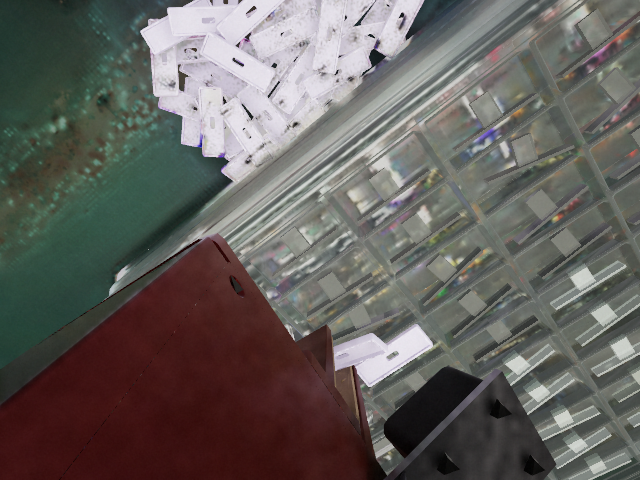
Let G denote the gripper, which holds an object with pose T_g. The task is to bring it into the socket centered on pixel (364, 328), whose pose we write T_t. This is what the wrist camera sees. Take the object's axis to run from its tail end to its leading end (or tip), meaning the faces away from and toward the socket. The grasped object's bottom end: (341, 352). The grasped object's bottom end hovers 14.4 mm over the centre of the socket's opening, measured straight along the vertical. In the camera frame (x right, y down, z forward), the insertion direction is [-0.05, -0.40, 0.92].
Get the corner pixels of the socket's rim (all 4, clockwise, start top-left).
(311, 338), (390, 285), (417, 318), (340, 368)
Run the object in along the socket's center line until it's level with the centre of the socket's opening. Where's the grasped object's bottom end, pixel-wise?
(338, 331)
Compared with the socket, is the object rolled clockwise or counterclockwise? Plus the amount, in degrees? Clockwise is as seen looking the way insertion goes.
0°
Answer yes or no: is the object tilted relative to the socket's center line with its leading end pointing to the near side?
Yes
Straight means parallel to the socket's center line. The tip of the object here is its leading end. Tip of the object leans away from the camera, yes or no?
No
